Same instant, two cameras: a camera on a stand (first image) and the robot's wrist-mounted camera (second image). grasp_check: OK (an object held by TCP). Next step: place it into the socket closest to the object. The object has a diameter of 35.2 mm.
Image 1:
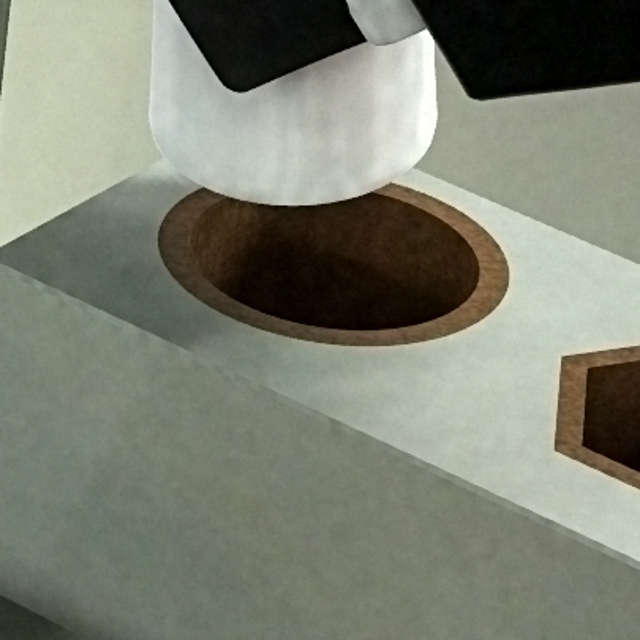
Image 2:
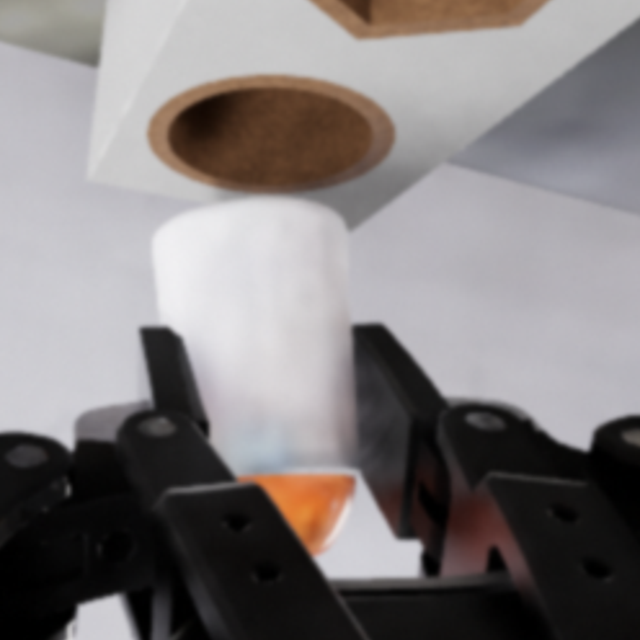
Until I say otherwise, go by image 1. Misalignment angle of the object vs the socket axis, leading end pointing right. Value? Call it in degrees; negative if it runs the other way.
6

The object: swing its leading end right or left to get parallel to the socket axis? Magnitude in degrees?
Left, 6°

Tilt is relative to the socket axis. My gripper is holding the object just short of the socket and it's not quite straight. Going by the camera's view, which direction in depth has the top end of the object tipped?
Toward the camera

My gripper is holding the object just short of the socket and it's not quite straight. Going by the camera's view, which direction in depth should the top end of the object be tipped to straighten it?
Away from the camera

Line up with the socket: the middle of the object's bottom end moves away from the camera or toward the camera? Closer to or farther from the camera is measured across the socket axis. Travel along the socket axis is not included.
Toward

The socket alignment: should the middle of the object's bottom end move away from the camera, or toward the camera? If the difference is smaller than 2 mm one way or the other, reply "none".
Toward

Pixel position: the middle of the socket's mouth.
(333, 255)

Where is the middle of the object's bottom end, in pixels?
(292, 133)

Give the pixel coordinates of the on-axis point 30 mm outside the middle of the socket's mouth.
(363, 37)

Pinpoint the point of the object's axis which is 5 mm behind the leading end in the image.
(292, 98)

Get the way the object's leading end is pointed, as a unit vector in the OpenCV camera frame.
[0.01, 0.78, 0.62]

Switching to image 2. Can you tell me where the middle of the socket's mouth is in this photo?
(267, 141)

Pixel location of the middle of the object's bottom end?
(246, 227)

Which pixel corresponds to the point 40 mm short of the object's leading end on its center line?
(263, 444)

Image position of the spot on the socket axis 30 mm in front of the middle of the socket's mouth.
(259, 297)

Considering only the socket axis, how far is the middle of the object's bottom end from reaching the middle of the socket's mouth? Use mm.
14 mm

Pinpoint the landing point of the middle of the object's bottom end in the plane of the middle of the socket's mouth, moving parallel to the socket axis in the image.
(250, 160)

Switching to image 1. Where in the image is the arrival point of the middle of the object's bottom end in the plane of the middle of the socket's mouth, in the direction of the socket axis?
(280, 231)

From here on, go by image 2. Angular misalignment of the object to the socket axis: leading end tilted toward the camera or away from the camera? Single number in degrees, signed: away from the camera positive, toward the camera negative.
-5
